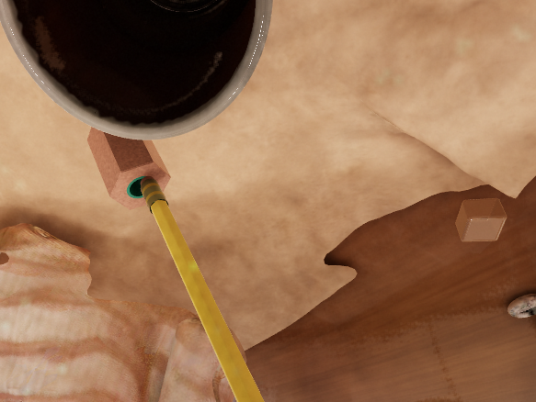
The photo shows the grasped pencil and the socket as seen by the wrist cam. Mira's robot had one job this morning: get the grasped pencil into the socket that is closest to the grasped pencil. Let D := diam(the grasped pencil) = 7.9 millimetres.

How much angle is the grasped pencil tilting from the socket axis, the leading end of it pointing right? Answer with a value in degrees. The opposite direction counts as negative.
0

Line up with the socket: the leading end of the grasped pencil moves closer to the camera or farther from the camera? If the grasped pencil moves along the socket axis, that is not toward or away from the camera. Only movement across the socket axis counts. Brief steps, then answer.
Leading end at [146, 181], socket at [141, 187]
Gap along the axis ≈ 1.2 mm
Pushed straight in, it lands at [145, 179]
Its miss has a component of 5.4 px closer to the camera
Scale that way ≈ 1.62 px/mm
Offset = 5.4 / 1.62 = 3.3 mm
Final answer: Farther

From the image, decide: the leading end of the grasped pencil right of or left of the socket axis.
Right

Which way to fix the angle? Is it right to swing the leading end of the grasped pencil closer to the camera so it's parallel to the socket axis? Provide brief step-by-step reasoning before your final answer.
Leading end at [146, 181]
50 mm back along its center line: [186, 265]
If it were straight, that would be at [192, 276]
The difference has a component of 11.2 px closer to the camera
At about 1.37 px/mm, that's 11.2 / 1.37 = 8.2 mm
Its back end leans asin(8.2 / 50) = 9° that way, so its leading end points farther from the camera
Final answer: Yes
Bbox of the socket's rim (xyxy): [129, 178, 152, 196]
